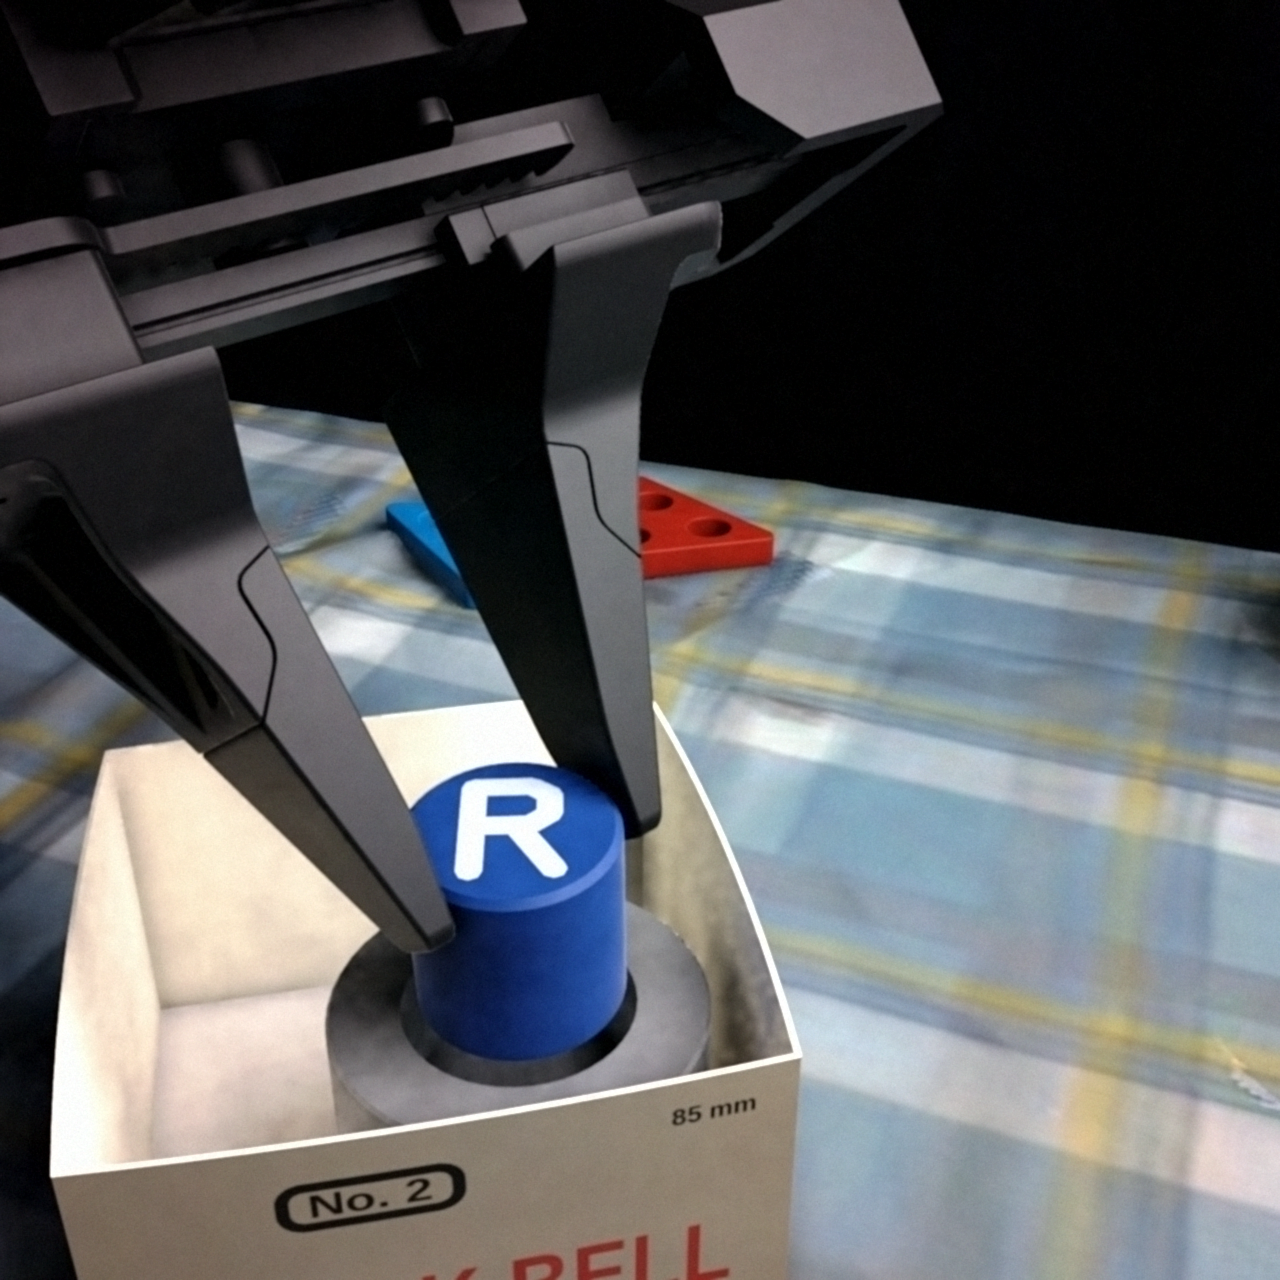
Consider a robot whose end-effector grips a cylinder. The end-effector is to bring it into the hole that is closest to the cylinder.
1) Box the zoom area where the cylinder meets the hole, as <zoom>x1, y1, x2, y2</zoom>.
<zoom>260, 650, 790, 1180</zoom>
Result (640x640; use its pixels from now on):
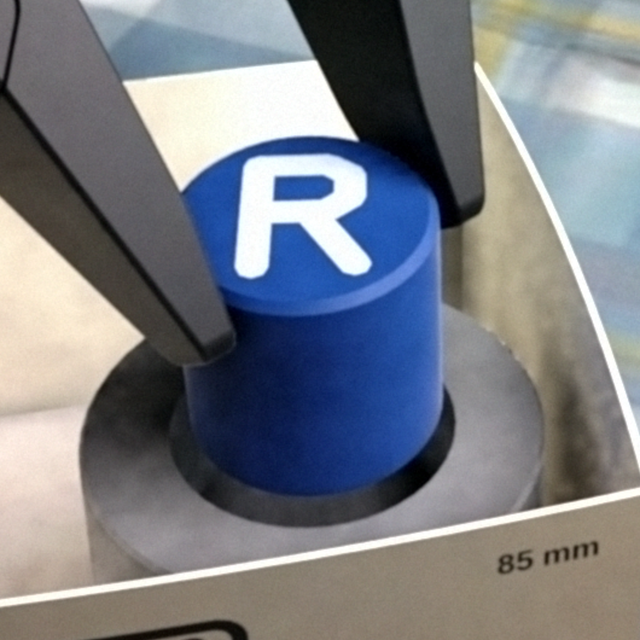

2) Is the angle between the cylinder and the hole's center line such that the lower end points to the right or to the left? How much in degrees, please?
1.0° right

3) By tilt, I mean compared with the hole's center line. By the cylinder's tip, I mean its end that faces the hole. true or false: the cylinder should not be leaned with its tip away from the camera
true

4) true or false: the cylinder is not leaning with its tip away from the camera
false

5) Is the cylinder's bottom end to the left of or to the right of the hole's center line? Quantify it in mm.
0.5 mm right

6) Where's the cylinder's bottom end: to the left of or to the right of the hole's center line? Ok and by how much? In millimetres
0.5 mm right
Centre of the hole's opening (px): (313, 423)
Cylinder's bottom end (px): (316, 404)
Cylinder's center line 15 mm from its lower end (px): (309, 308)
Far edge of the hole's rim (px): (308, 330)
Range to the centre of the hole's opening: 22.4 cm
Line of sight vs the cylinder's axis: 43.0°
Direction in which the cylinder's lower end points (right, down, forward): [0.01, 0.82, 0.57]
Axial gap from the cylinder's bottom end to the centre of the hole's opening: 2.7 mm
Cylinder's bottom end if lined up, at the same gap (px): (312, 405)
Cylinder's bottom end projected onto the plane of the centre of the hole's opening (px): (317, 423)
